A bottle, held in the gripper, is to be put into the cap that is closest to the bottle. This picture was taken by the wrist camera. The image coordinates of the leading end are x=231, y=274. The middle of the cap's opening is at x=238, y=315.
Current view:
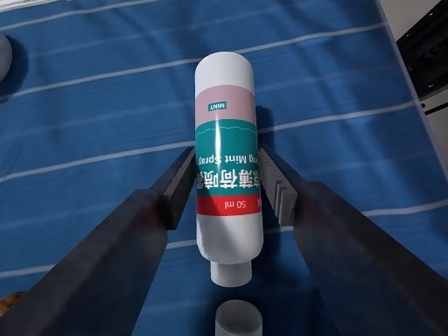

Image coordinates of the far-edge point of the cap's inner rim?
x=238, y=301

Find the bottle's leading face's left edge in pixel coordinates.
x=211, y=274

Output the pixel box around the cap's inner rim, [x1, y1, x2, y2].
[218, 301, 259, 332]

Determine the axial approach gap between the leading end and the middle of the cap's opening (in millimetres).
24 mm

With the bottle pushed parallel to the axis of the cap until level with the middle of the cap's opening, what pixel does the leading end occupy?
x=229, y=328

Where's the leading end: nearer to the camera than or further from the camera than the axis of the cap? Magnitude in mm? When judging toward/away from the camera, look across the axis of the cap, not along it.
Nearer, 9 mm

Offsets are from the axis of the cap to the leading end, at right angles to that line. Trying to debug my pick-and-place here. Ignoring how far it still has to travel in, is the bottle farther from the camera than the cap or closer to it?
Closer

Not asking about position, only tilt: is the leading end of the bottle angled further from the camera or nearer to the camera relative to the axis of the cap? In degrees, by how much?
Further, 1°

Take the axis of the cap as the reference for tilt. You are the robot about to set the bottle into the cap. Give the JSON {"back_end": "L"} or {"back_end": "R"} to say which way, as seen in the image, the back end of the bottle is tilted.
{"back_end": "L"}

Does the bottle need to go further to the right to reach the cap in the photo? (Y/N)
Y
